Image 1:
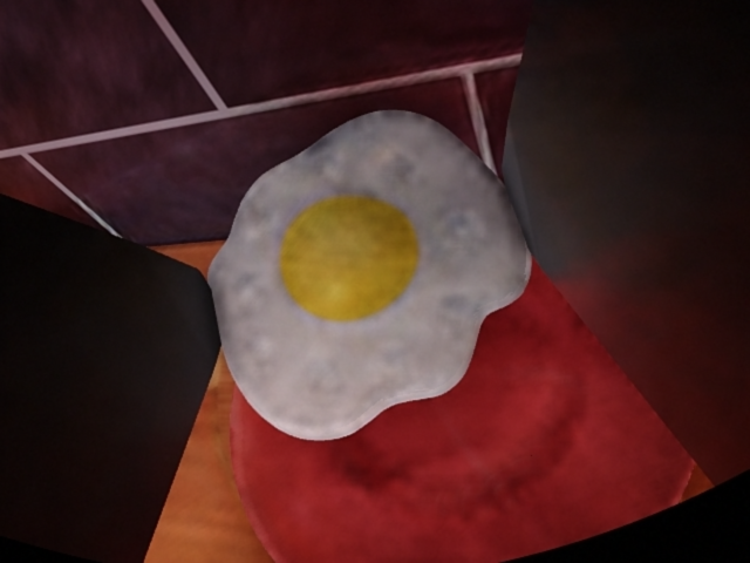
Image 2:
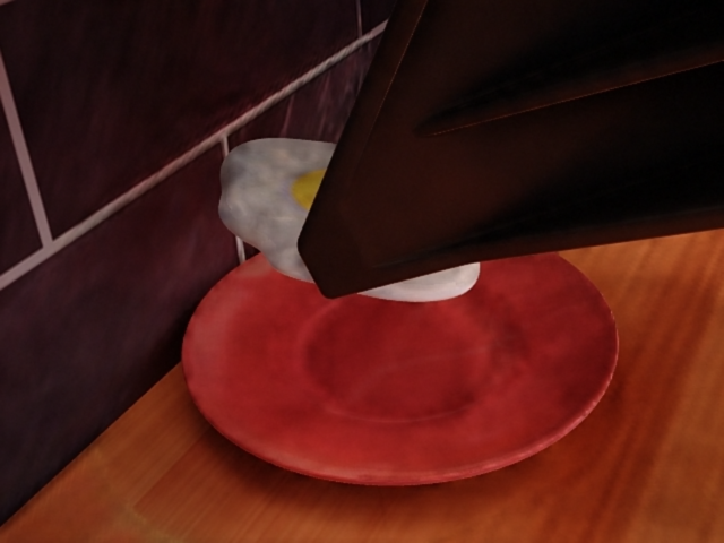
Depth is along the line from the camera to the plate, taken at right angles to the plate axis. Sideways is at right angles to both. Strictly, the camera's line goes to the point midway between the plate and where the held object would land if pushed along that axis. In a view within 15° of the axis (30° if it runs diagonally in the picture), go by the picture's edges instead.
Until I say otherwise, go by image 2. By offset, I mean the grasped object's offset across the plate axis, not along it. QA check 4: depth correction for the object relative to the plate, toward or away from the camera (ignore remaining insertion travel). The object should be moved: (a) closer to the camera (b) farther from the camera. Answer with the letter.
b

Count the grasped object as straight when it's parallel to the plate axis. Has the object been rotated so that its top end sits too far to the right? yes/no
yes

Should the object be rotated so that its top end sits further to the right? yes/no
no

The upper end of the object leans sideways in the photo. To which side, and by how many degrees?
Right, 17°

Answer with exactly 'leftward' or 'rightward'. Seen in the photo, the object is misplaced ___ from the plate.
leftward

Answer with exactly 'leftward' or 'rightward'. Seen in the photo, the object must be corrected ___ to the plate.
rightward
